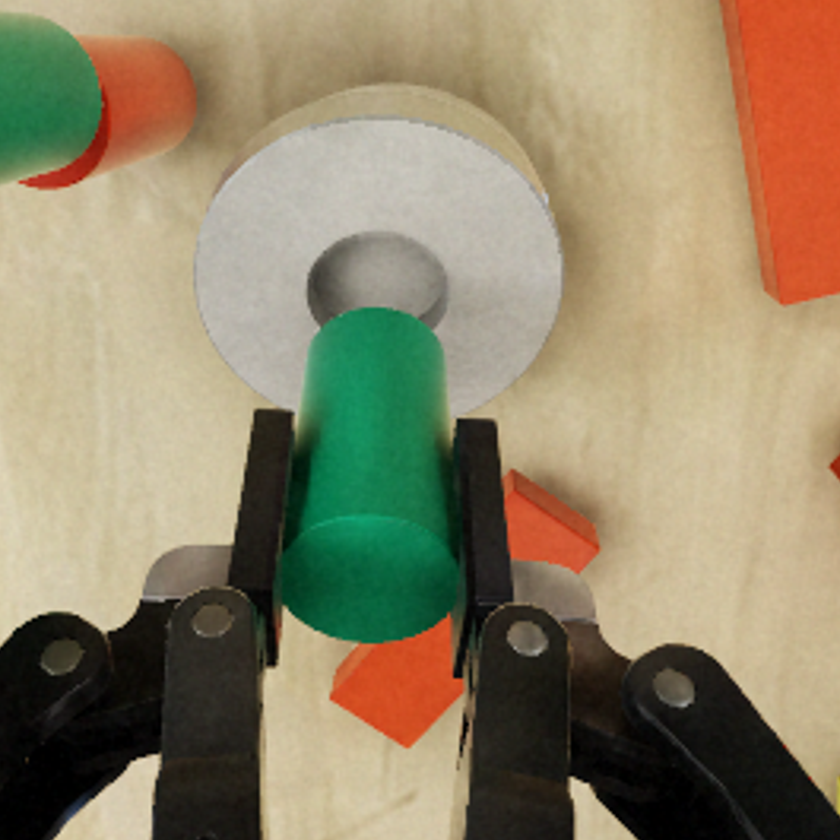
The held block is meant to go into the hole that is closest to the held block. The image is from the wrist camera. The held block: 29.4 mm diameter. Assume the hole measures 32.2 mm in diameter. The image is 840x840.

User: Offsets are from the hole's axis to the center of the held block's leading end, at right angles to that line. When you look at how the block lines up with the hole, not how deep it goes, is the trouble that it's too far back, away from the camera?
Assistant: Yes

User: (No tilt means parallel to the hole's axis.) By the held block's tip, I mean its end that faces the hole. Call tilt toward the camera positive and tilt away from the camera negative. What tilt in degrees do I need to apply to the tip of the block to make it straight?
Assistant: +2°

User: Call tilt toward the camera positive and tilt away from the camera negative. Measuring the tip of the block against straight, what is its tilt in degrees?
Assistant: -2°
